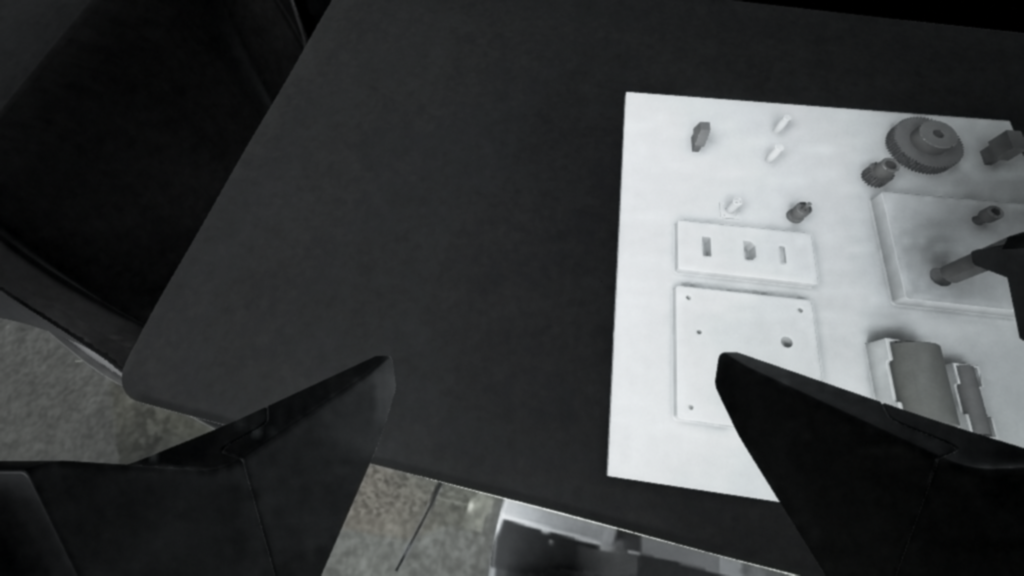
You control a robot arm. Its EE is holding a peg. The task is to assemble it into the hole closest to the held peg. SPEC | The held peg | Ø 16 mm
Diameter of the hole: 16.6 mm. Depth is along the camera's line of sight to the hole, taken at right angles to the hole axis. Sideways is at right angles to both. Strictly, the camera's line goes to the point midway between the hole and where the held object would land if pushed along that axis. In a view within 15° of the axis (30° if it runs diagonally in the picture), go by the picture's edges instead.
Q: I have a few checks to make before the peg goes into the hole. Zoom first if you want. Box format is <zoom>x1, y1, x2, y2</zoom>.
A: <zoom>900, 230, 1000, 330</zoom>
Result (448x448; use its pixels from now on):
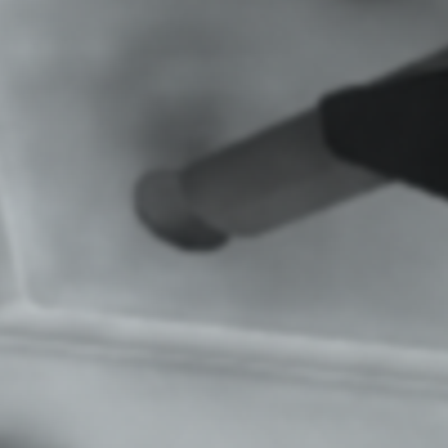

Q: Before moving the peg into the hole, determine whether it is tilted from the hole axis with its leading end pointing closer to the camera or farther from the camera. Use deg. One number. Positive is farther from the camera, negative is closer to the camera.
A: -1.1

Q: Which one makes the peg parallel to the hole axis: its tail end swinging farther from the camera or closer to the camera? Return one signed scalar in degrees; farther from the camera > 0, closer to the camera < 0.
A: -1.1

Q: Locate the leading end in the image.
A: (226, 198)

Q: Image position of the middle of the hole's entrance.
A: (183, 209)

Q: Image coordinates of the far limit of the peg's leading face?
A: (261, 183)

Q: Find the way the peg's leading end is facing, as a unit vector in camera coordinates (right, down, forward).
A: [0.02, 0.39, 0.92]

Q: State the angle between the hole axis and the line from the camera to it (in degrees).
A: 49.2°

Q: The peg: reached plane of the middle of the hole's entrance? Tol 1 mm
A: no

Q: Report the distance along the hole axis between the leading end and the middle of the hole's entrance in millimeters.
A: 9.2 mm

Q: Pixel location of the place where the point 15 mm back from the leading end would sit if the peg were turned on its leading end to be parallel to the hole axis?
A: (310, 163)

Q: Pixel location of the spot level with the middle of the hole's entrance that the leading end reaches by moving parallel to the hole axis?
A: (177, 217)

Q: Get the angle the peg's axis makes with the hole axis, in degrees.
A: 1.4°
